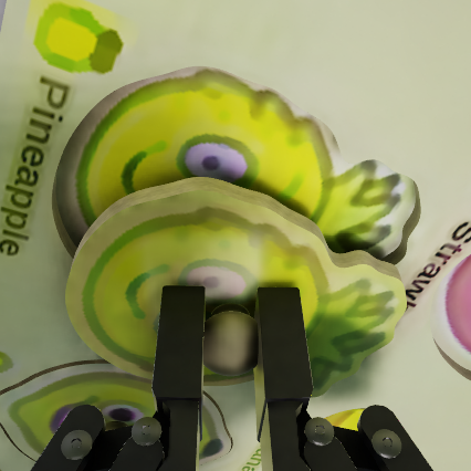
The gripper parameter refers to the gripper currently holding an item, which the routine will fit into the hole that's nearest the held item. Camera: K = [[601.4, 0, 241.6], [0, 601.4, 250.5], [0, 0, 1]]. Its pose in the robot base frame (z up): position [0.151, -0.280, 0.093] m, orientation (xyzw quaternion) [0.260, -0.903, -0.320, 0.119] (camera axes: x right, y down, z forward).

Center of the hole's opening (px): (238, 224)
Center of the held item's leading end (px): (237, 300)
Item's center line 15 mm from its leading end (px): (240, 361)
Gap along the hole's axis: 2.1 mm
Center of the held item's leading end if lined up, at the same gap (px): (238, 232)
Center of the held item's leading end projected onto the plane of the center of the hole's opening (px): (237, 293)
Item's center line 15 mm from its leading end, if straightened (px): (241, 360)
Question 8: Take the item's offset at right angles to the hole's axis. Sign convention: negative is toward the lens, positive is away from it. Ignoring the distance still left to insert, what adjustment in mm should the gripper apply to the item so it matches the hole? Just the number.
-16.8
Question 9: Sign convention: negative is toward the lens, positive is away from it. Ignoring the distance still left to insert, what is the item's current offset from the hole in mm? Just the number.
16.8
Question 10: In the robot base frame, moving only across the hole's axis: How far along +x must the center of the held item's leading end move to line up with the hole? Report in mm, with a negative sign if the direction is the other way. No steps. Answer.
8.9
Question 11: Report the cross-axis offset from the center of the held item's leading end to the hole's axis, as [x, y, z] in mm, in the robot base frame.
[8.9, -14.3, 0.0]
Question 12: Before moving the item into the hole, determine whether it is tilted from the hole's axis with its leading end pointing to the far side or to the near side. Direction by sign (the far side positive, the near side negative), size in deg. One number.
-1
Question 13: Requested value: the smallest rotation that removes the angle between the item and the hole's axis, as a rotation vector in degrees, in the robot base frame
[1, 0, 0]
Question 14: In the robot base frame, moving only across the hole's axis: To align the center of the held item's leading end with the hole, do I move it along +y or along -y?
-y
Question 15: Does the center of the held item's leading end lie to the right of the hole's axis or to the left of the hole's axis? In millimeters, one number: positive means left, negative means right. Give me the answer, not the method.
1.1
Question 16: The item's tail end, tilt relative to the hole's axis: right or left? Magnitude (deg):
Left, 1°
